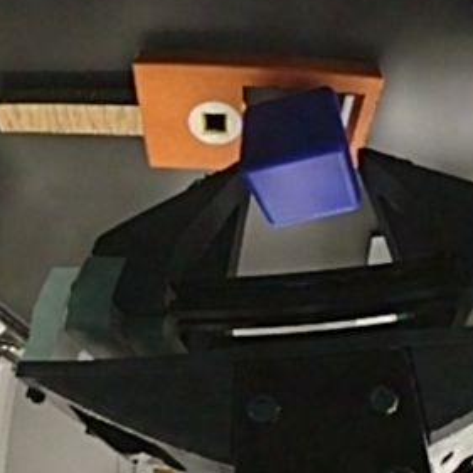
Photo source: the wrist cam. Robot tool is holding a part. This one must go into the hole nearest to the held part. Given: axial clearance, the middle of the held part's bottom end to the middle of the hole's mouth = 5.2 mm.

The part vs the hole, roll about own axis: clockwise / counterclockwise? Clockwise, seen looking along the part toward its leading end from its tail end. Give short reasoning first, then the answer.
Across its leading end, its midline runs from (257, 136) to (339, 115)
Matched to the hole, that would run from (254, 123) to (339, 128)
So it's rolled about 22° counterclockwise
=> Counterclockwise
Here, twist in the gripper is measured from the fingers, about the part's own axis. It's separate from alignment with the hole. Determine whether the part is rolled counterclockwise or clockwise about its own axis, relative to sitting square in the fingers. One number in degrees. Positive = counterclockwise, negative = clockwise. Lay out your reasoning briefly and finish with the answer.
Across its leading end, its midline runs from (257, 136) to (339, 115)
Square in the fingers, that would run from (255, 130) to (340, 121)
So it's rolled about 11° counterclockwise
=> +11
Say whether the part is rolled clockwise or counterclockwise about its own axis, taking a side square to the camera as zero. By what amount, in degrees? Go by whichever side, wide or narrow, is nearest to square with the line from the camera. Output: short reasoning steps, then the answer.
Across its leading end, its midline runs from (257, 136) to (339, 115)
Square to the camera, that would run from (255, 130) to (340, 121)
So it's rolled about 11° counterclockwise
=> Counterclockwise, 11°
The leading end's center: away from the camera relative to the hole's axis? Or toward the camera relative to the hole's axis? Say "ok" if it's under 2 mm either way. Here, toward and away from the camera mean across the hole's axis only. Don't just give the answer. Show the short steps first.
Leading end at (297, 125), hole at (298, 128)
Gap along the axis ≈ 5.2 mm
Pushed straight in, it lands at (297, 118)
Its miss has a component of 9.5 px toward the camera
Scale that way ≈ 1.64 px/mm
Offset = 9.5 / 1.64 = 5.8 mm
=> Toward
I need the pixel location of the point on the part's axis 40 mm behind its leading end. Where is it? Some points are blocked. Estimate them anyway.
(304, 190)
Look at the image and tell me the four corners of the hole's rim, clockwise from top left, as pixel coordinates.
(242, 85), (364, 94), (345, 163), (239, 159)
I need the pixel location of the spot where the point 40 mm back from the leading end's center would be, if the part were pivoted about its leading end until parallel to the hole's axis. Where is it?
(303, 191)
